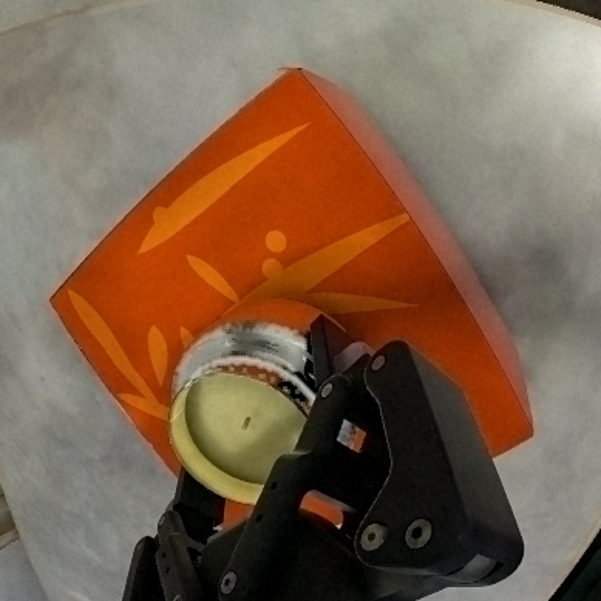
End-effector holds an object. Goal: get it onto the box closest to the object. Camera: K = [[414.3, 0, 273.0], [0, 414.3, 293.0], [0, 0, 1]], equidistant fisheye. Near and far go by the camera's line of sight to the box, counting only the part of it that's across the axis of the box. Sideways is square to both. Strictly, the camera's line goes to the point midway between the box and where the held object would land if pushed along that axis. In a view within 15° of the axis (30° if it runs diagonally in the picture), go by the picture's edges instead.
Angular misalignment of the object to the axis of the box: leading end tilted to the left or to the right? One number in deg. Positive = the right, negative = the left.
0

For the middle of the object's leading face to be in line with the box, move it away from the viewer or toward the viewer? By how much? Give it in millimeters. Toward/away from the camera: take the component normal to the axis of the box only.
Toward, 15 mm

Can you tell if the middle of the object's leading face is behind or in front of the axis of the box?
Behind
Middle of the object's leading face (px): (282, 377)
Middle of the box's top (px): (297, 349)
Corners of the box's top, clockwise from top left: (80, 261), (295, 64), (536, 434), (294, 540)
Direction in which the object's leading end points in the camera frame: [0.27, -0.23, 0.93]
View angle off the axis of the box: 25°
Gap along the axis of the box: 3 mm
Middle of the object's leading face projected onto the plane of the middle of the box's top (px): (284, 374)
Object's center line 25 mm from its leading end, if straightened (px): (268, 401)
